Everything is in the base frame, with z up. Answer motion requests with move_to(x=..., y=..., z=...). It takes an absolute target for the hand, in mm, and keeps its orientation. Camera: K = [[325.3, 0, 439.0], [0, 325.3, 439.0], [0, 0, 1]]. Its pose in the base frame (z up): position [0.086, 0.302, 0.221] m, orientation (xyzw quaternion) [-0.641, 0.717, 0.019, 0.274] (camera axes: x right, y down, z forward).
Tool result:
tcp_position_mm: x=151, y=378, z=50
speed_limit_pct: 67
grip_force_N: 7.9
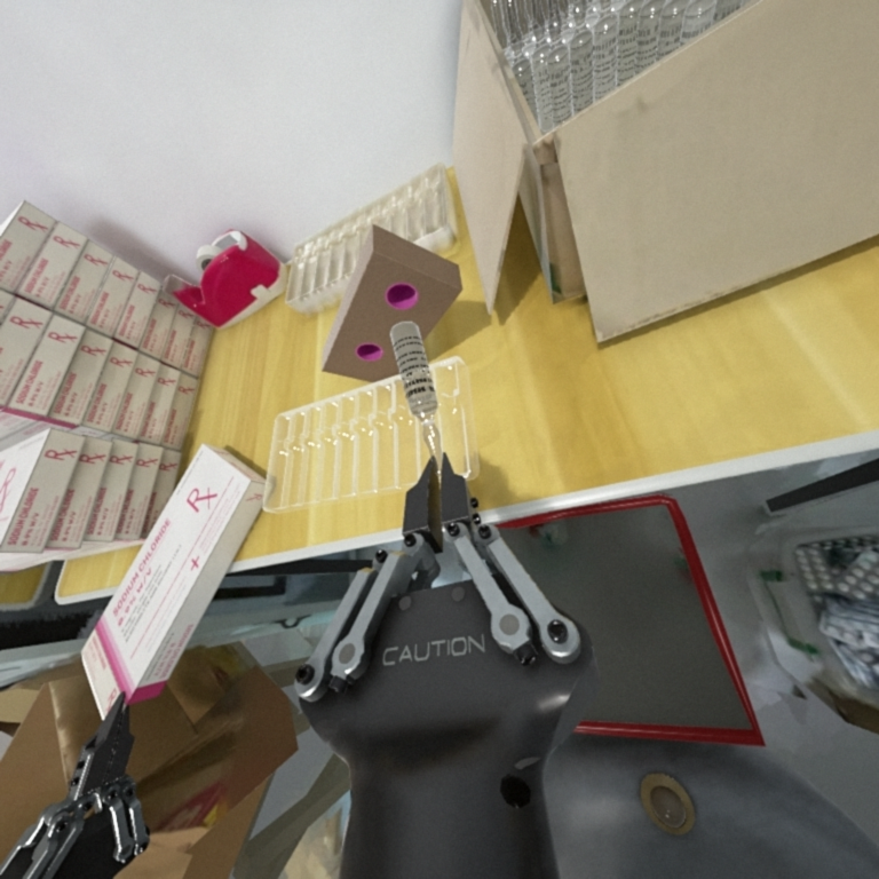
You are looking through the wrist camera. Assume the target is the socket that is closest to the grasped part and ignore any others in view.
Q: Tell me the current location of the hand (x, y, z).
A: x=151, y=378, z=50
